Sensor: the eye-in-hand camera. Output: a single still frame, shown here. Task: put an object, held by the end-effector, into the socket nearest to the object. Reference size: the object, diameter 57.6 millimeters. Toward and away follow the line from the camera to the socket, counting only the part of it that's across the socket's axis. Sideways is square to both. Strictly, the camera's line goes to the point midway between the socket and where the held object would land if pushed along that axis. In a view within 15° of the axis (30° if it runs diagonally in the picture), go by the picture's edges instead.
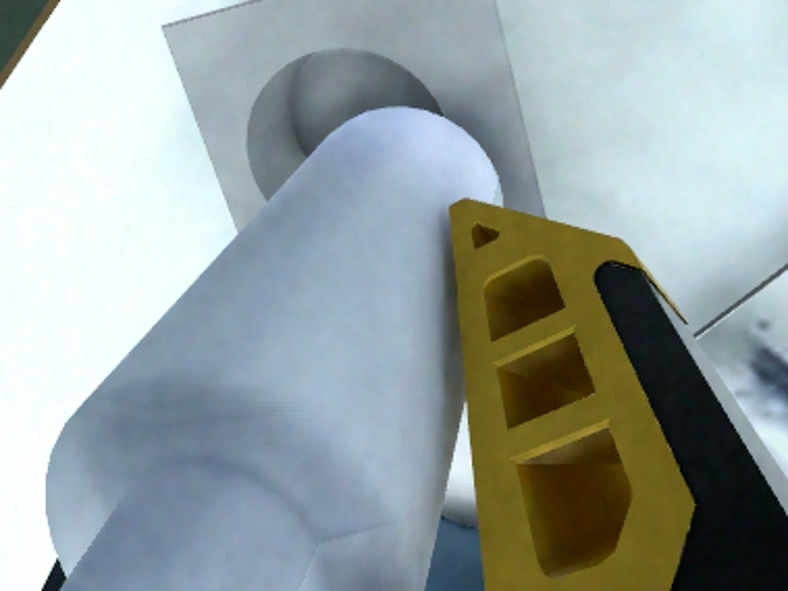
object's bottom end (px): x=402, y=204
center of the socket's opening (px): x=347, y=151
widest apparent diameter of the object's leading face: 200 px
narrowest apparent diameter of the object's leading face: 184 px
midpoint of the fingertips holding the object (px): x=346, y=274
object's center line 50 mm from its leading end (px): x=349, y=305
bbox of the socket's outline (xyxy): [246, 48, 450, 245]
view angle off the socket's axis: 24 degrees
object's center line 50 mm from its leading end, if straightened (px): x=369, y=320
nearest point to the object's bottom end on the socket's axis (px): x=342, y=158
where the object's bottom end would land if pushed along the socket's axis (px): x=404, y=196

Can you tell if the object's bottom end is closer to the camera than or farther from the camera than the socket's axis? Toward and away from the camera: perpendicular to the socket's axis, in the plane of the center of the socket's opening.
farther

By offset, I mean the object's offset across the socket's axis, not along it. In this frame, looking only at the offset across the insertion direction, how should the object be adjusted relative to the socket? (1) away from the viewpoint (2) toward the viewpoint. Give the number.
2

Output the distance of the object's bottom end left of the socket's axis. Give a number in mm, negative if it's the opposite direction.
-21.0

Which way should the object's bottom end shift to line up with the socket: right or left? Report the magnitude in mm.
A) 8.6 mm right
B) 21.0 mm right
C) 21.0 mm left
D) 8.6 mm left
C

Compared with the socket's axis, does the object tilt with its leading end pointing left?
no

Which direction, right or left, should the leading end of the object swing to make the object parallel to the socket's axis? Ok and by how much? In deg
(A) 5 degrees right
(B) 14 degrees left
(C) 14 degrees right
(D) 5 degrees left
D

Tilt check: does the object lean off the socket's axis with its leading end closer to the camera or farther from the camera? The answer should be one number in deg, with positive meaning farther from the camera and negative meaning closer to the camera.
+1
